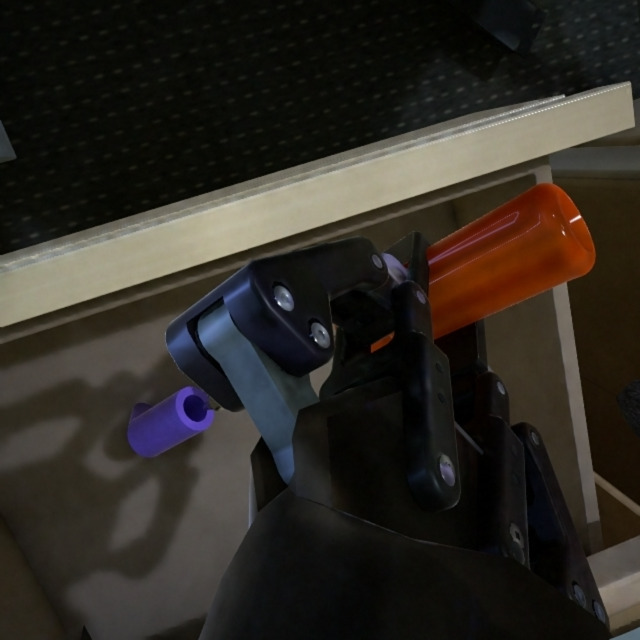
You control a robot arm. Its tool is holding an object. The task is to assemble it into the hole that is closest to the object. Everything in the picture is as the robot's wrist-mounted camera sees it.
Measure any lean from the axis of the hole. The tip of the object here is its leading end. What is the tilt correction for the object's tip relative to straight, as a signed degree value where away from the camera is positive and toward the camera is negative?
-5°
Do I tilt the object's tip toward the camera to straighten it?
Yes.
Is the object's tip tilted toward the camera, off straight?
No.
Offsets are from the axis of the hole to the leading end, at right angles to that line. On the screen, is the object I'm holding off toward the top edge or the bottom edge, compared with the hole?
bottom
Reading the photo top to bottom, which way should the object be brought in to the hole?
Toward the top
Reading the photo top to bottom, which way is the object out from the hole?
Toward the bottom
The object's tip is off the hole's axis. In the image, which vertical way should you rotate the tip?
Down
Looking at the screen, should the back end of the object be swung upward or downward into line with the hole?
upward
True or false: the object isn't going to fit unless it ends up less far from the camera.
False
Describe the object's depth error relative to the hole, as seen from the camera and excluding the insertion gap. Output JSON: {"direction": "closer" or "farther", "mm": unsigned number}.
{"direction": "closer", "mm": 4.7}
